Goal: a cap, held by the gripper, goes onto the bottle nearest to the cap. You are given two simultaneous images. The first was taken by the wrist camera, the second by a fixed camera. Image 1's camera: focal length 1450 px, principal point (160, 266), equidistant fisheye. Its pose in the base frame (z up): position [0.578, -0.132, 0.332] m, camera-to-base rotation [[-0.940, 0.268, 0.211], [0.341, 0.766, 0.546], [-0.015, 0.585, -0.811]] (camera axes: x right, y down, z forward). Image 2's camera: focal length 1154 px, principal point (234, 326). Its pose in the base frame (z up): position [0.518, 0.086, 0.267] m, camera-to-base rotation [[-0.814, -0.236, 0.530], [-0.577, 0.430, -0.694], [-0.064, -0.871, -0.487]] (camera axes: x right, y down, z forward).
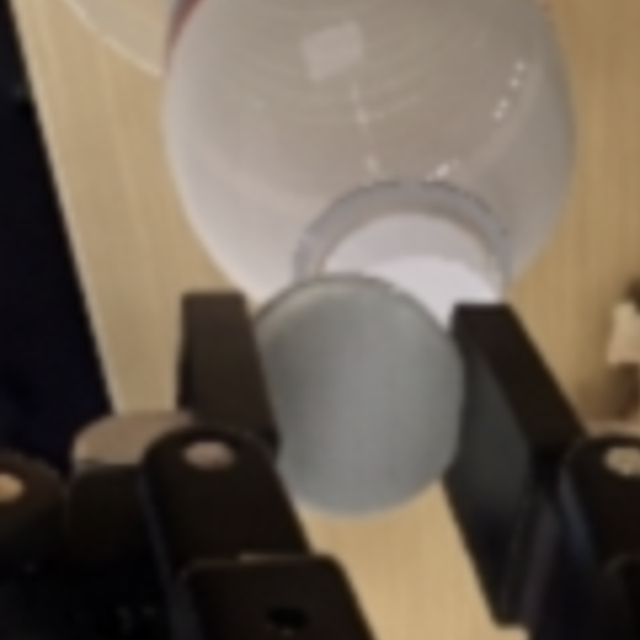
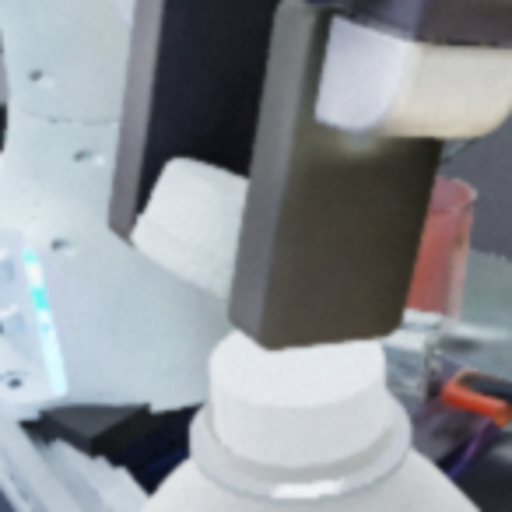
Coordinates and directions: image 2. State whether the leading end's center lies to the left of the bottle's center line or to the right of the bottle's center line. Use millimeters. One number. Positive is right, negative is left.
-8

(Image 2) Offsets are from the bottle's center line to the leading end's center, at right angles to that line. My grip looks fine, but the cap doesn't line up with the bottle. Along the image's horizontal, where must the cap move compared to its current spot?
To the right of it.

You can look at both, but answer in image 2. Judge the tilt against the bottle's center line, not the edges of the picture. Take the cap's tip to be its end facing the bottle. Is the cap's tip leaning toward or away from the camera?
It's leaning toward the camera.

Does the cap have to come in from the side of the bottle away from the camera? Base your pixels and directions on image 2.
Yes

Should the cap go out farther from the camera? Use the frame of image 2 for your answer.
No

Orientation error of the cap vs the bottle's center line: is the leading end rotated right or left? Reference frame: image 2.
left

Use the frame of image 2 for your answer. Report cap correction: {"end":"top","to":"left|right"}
{"end":"top","to":"left"}

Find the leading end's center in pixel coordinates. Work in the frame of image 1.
(340, 388)

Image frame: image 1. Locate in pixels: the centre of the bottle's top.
(412, 329)

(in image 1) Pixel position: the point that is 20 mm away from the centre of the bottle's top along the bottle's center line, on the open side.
(433, 438)

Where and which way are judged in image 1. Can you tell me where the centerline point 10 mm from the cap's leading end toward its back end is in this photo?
(354, 403)

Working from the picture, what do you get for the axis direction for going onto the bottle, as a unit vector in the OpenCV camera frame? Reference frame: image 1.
[0.02, -0.58, 0.81]

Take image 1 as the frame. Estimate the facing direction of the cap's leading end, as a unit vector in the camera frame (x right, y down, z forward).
[-0.04, -0.08, 1.00]

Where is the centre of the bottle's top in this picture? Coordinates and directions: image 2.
(296, 358)

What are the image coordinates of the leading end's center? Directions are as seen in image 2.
(232, 280)

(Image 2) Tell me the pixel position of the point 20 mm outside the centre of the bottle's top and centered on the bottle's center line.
(289, 213)

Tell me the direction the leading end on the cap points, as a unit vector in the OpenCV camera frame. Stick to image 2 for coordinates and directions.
[-0.40, 0.89, 0.21]

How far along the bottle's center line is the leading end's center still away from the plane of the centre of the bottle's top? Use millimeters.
8 mm

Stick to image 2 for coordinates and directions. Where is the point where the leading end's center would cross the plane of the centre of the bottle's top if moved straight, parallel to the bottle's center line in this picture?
(236, 336)

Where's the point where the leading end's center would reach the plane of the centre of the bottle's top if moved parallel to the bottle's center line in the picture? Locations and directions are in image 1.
(334, 345)

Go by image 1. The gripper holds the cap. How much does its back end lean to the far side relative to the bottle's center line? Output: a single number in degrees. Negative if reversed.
-30.0

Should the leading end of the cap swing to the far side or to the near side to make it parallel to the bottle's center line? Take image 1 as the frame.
near side
